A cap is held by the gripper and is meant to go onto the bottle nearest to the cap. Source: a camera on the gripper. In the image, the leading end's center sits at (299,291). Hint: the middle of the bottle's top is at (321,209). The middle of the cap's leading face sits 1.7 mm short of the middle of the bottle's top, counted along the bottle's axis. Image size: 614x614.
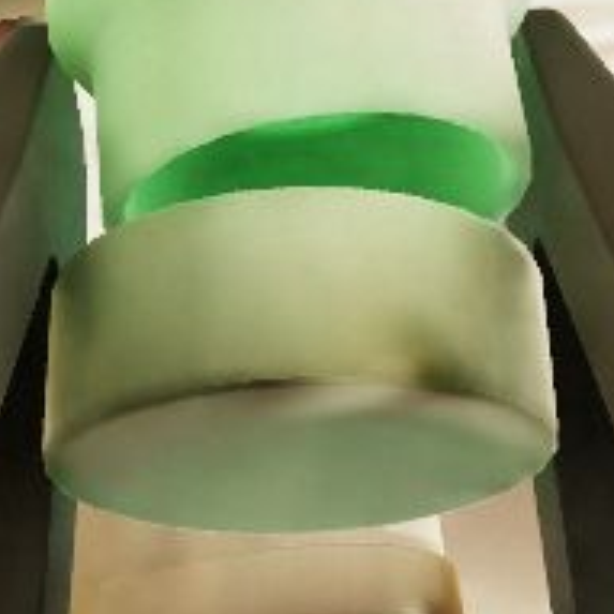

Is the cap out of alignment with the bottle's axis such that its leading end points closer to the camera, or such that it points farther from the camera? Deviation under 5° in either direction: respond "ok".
ok

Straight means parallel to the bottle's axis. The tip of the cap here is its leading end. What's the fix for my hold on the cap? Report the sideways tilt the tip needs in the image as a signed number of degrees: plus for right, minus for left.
-5°

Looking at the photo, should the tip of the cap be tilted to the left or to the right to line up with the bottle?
To the left.

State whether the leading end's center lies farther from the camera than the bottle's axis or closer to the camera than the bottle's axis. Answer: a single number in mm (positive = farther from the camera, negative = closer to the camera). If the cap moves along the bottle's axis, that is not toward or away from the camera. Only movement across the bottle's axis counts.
7.7
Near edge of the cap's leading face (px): (283,182)
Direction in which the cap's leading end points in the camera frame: [-0.06, -0.86, 0.51]
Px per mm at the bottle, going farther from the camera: 7.3
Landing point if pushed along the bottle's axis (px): (296,265)
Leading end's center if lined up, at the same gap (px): (324,236)
